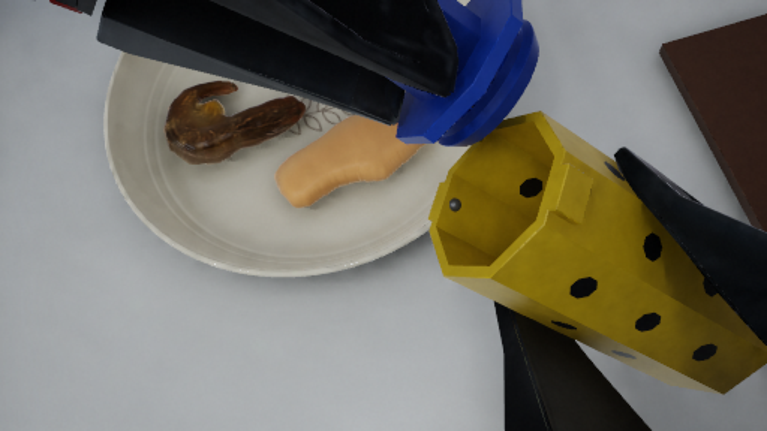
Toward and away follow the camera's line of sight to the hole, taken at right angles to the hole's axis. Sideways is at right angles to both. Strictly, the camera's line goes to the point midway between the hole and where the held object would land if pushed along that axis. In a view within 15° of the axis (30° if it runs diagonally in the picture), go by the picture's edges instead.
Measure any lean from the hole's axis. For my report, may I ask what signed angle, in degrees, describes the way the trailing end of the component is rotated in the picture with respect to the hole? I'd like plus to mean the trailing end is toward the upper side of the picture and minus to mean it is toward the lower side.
+2°

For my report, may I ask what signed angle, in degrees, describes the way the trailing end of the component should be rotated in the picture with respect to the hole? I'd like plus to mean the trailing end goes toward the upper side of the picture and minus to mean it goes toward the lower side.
-2°

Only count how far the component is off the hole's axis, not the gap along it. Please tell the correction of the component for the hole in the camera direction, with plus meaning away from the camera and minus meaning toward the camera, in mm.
-14 mm

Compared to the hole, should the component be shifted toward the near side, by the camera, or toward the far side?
Toward the near side, 14 mm.

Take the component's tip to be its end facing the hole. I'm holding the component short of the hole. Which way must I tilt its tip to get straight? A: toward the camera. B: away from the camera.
B

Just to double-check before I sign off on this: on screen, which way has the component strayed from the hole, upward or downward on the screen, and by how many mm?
Upward, 23 mm
